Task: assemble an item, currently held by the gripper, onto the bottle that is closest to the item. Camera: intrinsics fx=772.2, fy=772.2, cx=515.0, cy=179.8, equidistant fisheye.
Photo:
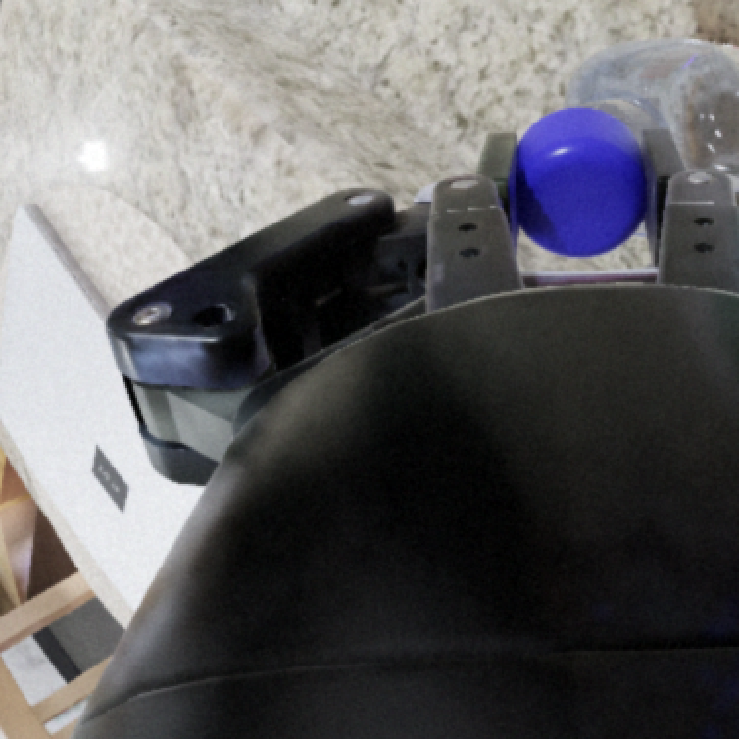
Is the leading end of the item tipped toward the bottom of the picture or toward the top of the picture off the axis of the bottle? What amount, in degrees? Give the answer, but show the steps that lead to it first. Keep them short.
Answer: Leading end at x=578, y=165
20 mm back along its center line: x=580, y=209
If it were straight, that would be at x=540, y=175
The difference has a component of 42.5 px toward the bottom of the picture
At about 4.59 px/mm, that's 42.5 / 4.59 = 9.3 mm
Its tail end leans asin(9.3 / 20) = 28° that way, so its leading end points toward the top of the picture
Final answer: 28° up
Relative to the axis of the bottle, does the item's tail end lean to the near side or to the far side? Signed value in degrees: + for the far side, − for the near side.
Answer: -19
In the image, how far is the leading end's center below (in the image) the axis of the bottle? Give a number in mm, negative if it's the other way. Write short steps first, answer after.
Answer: Leading end at x=578, y=165, bottle at x=596, y=151
Gap along the axis ≈ 11.4 mm
Pushed straight on, it lands at x=596, y=160
Its miss has a component of 8.6 px toward the bottom of the picture
Scale that way ≈ 3.94 px/mm
Offset = 8.6 / 3.94 = 2.2 mm
Final answer: 2.2
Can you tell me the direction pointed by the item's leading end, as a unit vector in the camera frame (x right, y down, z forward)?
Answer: [0.05, -0.49, 0.87]
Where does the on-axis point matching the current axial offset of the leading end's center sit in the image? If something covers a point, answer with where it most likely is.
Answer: x=577, y=156
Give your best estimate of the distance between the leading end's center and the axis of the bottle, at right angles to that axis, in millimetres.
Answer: 2.2
